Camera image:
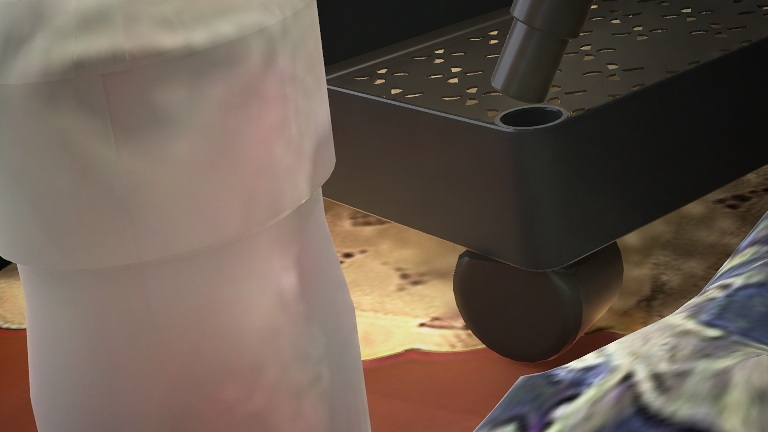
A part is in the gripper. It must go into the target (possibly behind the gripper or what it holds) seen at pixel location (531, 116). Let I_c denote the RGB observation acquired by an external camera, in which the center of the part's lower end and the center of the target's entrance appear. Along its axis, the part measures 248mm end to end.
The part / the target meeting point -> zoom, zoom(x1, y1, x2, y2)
zoom(400, 0, 570, 170)
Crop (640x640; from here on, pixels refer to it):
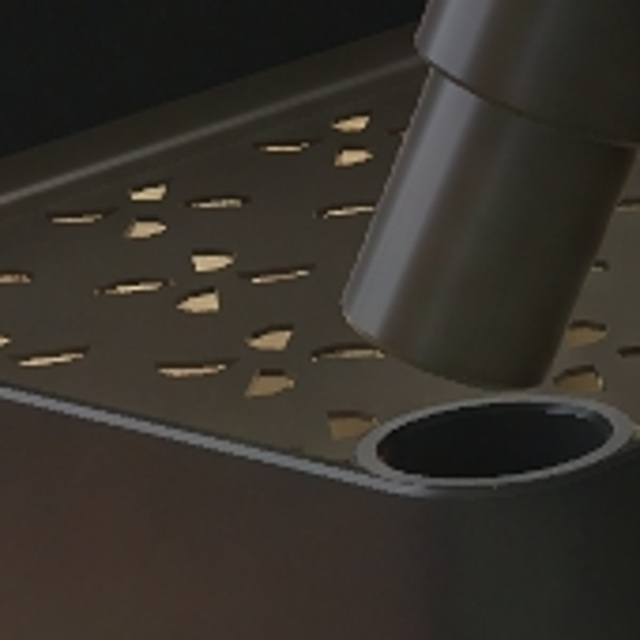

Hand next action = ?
Swing the part's tail end 26 degrees left, pivoting on its lower end. Shift the part 2.7 mm right. Then push it straight in.
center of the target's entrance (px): (494, 440)
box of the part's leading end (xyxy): [338, 298, 543, 396]
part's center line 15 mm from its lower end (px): (530, 123)
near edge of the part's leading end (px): (443, 381)
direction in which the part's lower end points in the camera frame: [-0.32, 0.86, 0.39]
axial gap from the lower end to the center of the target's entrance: 6.3 mm
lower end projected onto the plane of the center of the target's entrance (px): (449, 443)
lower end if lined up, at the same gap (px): (485, 343)
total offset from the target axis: 2.8 mm
